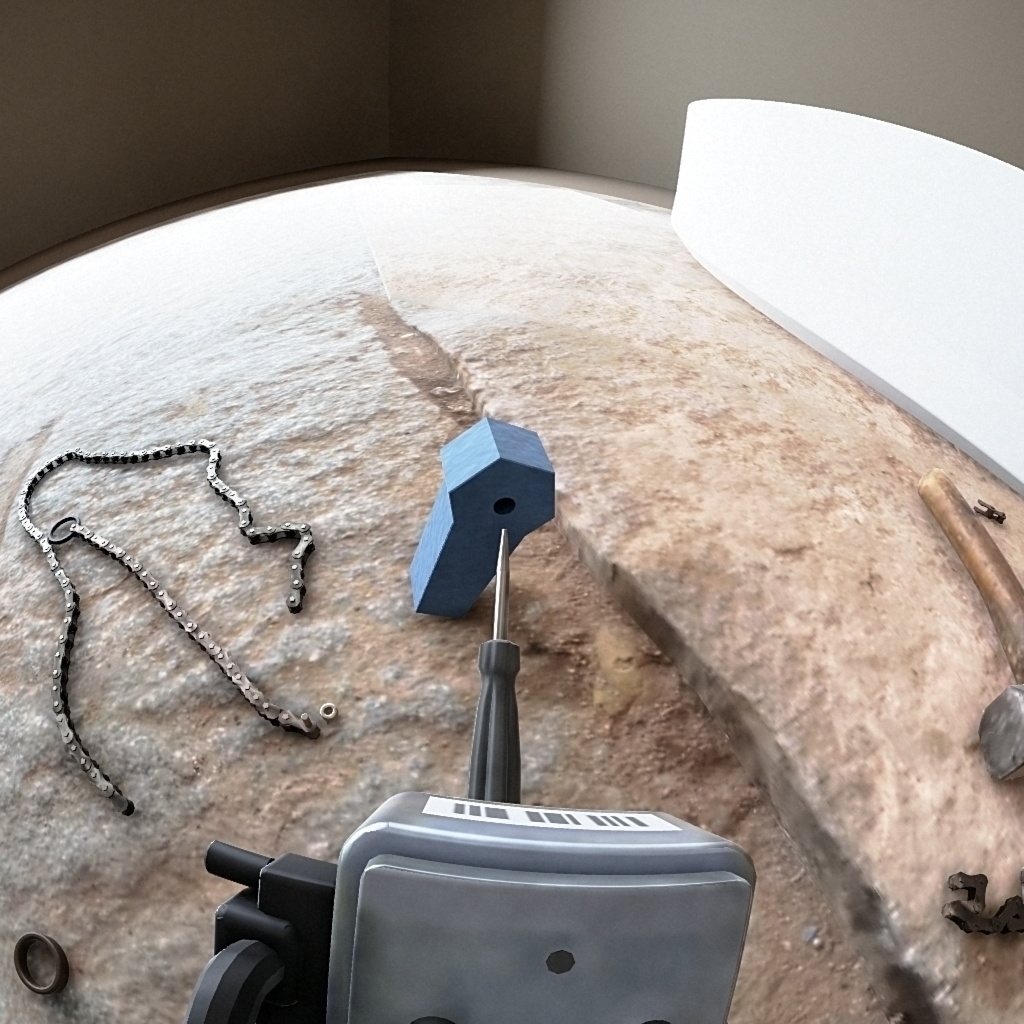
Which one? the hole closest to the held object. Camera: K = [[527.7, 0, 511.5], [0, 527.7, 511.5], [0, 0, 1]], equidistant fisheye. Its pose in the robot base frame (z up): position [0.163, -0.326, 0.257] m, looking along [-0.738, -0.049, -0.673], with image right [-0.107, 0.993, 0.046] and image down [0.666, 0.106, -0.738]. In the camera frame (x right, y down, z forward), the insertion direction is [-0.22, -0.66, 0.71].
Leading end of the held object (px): [504, 529]
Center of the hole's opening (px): [504, 506]
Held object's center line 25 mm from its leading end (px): [502, 582]
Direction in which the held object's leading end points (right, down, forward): [0.03, -0.87, 0.49]
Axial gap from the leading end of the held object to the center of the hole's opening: 13.6 mm
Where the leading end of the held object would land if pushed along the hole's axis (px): [498, 509]

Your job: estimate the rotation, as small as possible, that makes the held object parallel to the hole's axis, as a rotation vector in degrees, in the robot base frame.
[6, -17, 13]

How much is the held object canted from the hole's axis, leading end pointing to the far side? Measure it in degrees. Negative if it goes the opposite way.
-15

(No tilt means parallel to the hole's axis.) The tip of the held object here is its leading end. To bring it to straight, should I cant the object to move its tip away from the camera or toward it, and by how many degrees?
Tip away from the camera, 15°

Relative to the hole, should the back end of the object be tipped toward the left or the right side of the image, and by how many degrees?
Toward the right side, 17 degrees

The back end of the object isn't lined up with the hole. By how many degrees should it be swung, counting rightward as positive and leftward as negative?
+17°

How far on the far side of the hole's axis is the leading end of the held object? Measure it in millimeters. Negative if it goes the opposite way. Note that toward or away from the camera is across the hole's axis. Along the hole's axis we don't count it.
0.8

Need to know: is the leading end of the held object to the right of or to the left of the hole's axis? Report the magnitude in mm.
3.0 mm left

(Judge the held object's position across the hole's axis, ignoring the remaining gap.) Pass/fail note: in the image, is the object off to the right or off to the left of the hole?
Off to the left

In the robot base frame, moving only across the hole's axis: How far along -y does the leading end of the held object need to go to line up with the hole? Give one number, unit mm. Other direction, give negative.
-2.6

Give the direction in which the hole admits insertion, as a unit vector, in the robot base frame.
[-0.95, -0.32, 0.00]
